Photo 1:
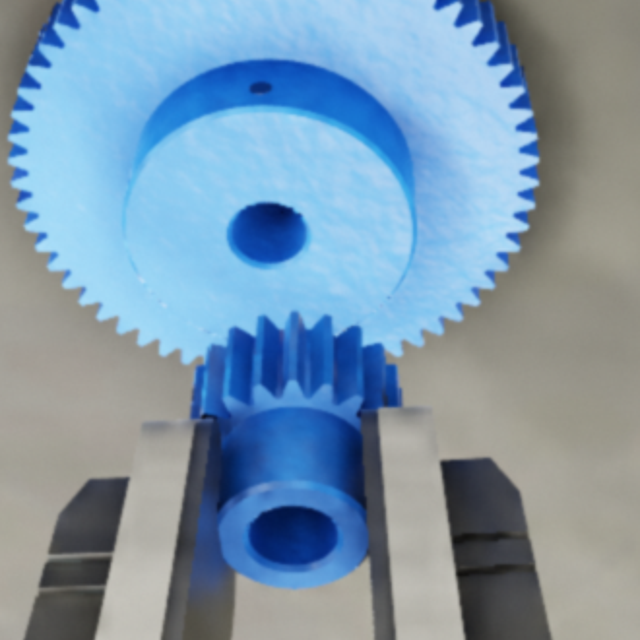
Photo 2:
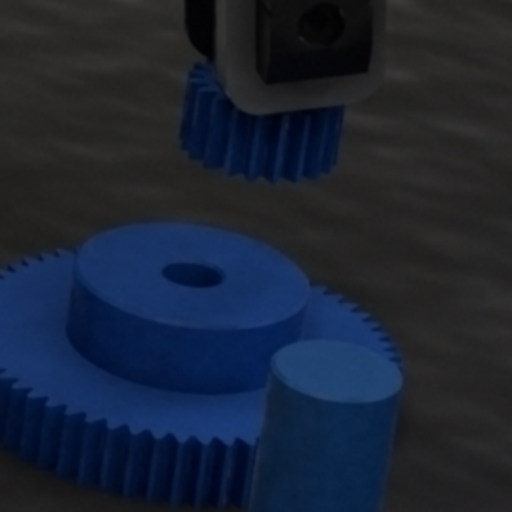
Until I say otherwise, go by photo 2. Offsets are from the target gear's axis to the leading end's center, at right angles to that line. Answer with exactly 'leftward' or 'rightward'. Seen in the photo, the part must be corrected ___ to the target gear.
leftward
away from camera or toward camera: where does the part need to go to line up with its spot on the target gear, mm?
toward camera, 5.4 mm
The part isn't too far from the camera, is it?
Yes, it is.
